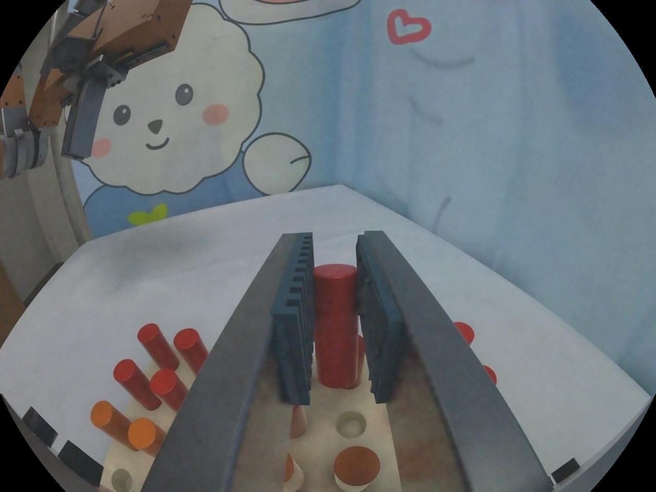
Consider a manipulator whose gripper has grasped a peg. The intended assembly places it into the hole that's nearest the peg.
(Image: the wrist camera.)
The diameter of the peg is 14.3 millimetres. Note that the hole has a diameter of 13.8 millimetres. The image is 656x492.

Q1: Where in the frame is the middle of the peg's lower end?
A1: (337, 376)

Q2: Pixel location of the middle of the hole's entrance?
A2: (350, 424)

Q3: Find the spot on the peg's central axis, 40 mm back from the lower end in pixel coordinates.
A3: (334, 270)

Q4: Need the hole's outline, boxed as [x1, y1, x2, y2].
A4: [335, 411, 366, 437]

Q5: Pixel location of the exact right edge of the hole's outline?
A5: (366, 424)

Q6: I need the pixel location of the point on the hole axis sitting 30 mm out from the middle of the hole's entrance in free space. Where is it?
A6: (353, 396)

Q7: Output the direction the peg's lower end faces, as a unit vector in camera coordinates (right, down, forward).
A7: [0.03, 0.98, 0.19]

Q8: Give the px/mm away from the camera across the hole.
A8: 1.9

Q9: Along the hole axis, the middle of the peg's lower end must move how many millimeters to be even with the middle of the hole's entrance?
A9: 34.4 mm

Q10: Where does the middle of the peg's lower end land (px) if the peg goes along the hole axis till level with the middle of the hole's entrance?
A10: (338, 412)

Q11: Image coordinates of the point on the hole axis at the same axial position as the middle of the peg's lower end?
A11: (353, 391)

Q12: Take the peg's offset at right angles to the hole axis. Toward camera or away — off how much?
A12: 6.3 mm away from the camera.

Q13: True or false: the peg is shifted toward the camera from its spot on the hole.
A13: False

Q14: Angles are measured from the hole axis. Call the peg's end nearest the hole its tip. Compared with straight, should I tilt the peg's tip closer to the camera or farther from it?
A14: Farther from the camera.

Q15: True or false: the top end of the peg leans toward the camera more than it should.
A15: False

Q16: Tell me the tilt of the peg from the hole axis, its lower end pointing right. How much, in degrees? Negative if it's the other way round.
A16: +1

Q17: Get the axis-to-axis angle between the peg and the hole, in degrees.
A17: 18°
